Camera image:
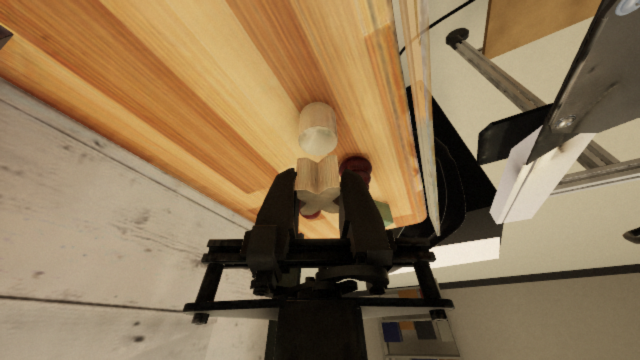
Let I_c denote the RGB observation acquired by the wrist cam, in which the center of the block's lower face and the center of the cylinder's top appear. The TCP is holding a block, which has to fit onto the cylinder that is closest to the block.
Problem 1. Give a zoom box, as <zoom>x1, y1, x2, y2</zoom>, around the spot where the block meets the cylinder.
<zoom>260, 90, 390, 220</zoom>
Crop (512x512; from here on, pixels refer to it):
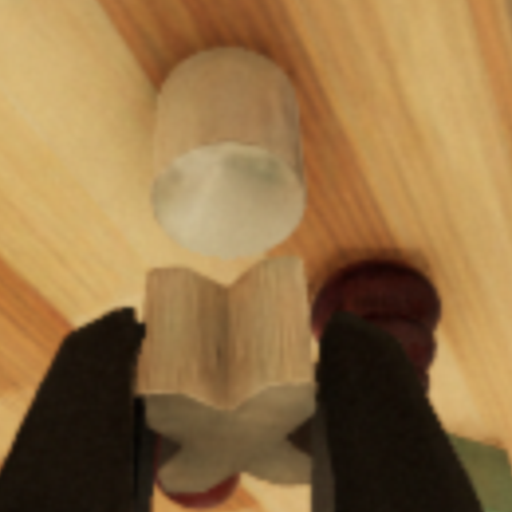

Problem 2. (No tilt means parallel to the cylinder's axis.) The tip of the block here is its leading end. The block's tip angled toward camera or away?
away

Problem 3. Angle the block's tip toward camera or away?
toward

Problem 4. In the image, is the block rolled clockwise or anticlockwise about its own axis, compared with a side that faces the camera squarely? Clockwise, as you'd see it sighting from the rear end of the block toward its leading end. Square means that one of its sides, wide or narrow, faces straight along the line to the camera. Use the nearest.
anticlockwise

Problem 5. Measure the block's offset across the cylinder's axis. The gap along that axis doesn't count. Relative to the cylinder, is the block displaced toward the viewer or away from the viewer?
Toward the viewer

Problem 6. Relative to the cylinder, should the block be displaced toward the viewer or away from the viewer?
Away from the viewer

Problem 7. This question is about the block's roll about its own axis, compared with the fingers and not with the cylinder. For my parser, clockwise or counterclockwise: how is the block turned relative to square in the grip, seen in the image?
counterclockwise

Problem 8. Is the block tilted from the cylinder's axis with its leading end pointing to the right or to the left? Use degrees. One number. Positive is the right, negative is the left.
0

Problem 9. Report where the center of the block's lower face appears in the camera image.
(232, 318)

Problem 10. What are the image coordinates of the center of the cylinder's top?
(228, 205)

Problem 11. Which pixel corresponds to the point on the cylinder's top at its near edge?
(227, 140)

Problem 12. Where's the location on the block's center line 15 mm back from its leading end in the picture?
(232, 391)

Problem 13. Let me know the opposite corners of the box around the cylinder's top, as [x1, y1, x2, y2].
[150, 140, 307, 261]

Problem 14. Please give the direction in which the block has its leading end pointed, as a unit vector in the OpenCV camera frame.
[-0.01, -0.75, 0.66]

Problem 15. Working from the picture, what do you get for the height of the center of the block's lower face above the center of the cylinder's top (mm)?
29

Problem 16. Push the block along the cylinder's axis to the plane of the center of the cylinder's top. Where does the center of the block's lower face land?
(230, 199)

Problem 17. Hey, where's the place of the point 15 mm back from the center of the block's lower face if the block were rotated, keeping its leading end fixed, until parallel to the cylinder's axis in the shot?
(233, 395)

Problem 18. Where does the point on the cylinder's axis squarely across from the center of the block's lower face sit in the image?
(230, 325)
